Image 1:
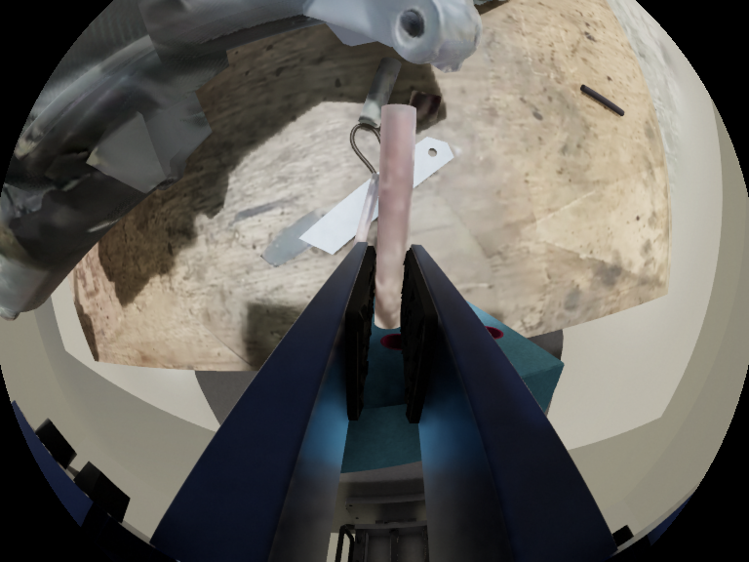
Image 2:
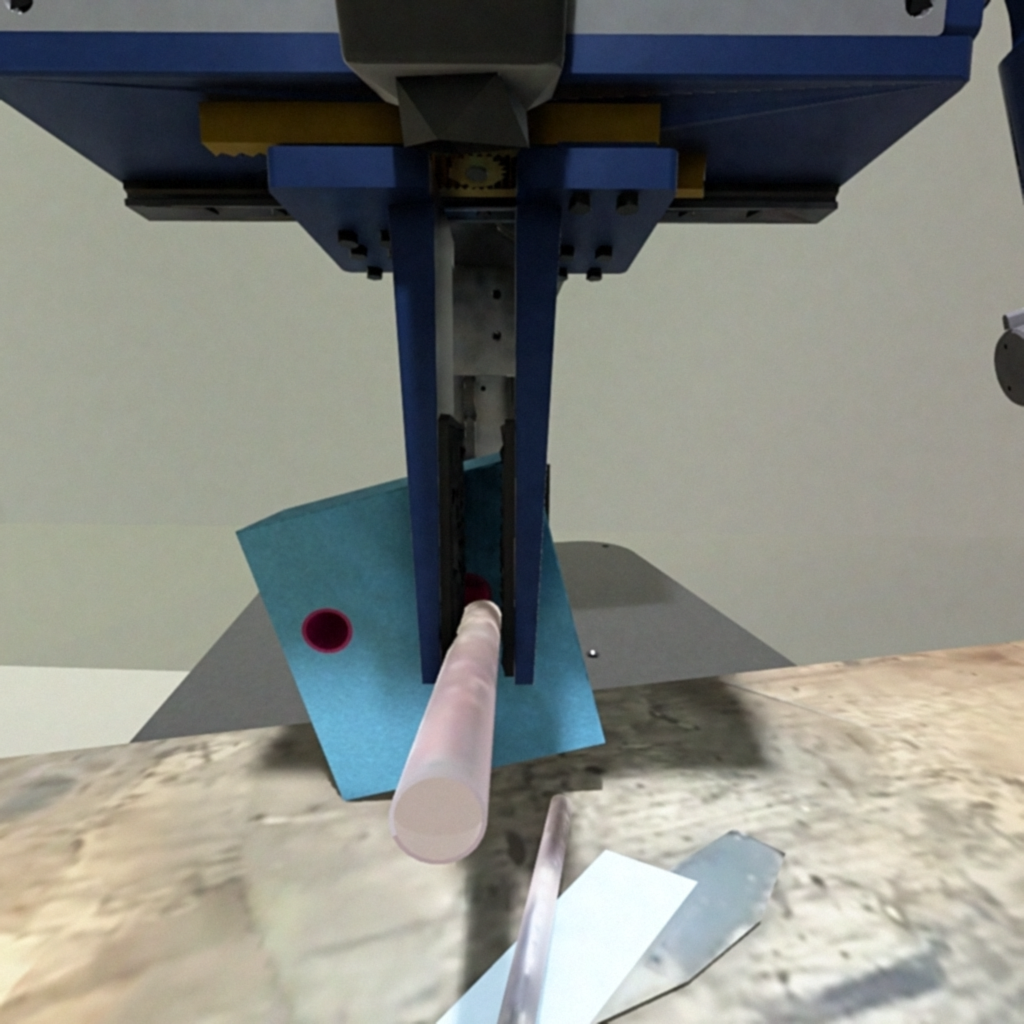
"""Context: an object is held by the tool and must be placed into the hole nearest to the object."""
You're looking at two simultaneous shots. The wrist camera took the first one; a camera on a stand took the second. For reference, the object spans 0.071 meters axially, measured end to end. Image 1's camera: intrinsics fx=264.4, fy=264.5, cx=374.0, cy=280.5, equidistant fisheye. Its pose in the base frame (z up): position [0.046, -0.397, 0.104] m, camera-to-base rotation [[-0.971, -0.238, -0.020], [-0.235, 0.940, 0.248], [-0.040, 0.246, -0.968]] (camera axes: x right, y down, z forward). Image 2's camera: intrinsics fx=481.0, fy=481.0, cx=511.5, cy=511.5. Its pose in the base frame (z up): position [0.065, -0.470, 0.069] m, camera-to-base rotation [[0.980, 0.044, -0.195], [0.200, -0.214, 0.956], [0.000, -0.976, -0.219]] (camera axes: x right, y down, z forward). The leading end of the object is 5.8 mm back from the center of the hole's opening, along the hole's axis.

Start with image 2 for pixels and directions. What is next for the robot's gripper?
Swing the object's rear end 8 degrees away from the camera, pivoting on its leading end. Shift the object 4.9 mm left and 2.6 mm toward the camera. Then push it straight in.
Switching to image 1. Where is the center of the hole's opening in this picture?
(399, 341)
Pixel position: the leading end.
(388, 322)
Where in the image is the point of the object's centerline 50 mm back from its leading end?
(396, 175)
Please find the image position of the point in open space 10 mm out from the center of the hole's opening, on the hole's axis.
(402, 315)
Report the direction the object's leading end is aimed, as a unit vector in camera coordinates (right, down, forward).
[-0.03, 0.92, 0.39]
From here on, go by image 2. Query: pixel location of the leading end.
(480, 618)
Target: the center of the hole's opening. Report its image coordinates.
(466, 596)
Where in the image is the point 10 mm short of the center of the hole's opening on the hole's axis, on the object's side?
(461, 612)
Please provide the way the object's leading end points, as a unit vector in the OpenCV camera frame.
[0.00, -0.07, 1.00]
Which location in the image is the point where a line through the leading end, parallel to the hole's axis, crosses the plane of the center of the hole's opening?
(482, 609)
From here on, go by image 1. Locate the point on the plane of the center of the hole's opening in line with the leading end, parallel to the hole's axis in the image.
(387, 336)
